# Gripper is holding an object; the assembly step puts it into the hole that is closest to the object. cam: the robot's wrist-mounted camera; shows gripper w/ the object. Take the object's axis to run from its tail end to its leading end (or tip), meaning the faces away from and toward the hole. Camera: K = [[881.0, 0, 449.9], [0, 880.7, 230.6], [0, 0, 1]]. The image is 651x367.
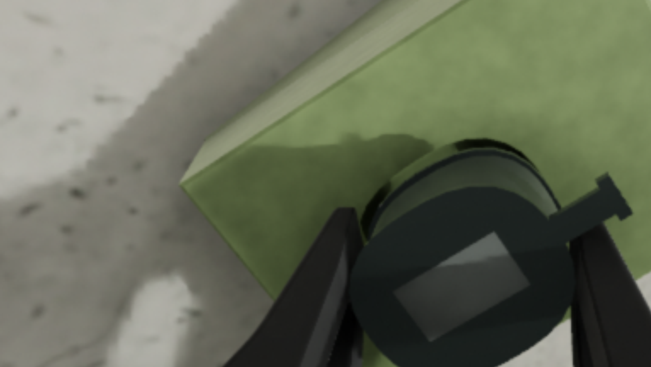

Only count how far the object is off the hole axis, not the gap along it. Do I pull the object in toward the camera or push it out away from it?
Push it out away from the camera, 4 mm.
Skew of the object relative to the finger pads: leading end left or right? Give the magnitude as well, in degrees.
0°
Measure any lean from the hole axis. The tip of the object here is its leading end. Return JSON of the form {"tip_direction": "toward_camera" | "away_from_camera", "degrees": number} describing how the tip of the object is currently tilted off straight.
{"tip_direction": "away_from_camera", "degrees": 3}
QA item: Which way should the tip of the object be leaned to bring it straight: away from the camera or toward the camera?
The tip should be leaned 3° toward the camera.
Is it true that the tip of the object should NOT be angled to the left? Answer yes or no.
no
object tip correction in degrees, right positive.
-7
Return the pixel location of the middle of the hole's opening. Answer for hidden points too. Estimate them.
x=459, y=231
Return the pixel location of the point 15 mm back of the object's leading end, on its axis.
x=462, y=273
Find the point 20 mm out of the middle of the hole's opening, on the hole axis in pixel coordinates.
x=469, y=278
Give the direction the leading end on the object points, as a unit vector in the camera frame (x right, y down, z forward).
[0.06, -0.36, 0.93]
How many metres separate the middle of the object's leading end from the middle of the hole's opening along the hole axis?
0.013 m
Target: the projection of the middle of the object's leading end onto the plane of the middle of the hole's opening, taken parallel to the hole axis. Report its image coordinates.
x=460, y=209
